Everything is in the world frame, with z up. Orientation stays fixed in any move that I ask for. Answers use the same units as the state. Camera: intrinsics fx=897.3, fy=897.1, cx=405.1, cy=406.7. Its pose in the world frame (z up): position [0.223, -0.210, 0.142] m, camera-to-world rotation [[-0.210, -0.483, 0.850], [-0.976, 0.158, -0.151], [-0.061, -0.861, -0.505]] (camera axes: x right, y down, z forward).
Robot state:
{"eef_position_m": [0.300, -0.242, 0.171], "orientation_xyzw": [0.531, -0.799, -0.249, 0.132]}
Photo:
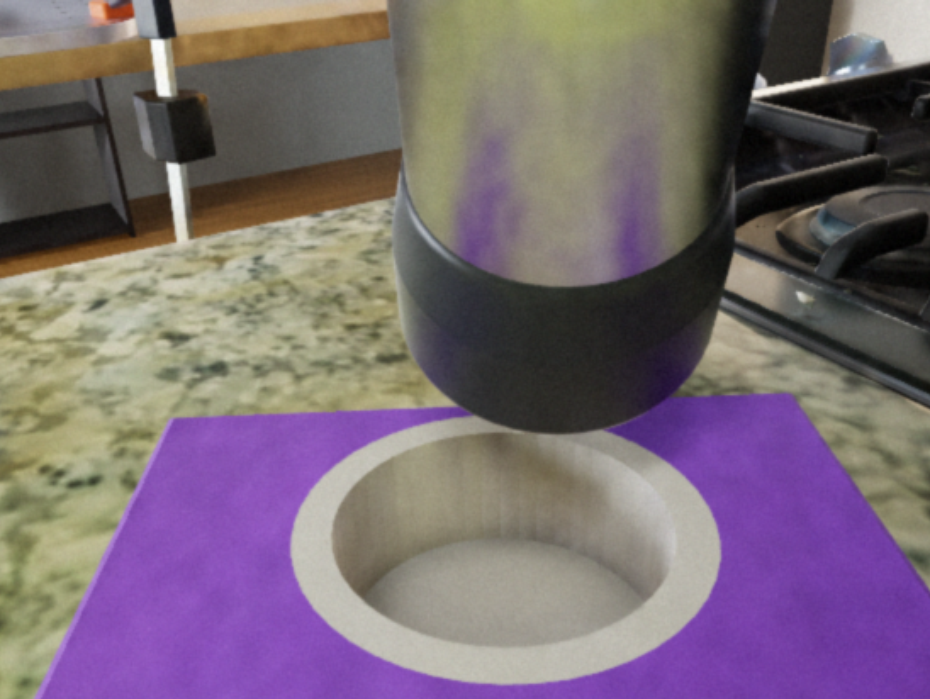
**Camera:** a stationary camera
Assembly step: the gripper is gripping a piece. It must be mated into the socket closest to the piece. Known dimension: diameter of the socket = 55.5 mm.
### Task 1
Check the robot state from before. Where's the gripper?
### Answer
[0.300, -0.242, 0.171]
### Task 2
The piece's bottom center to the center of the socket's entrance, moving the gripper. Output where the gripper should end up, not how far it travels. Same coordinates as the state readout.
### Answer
[0.281, -0.227, 0.141]
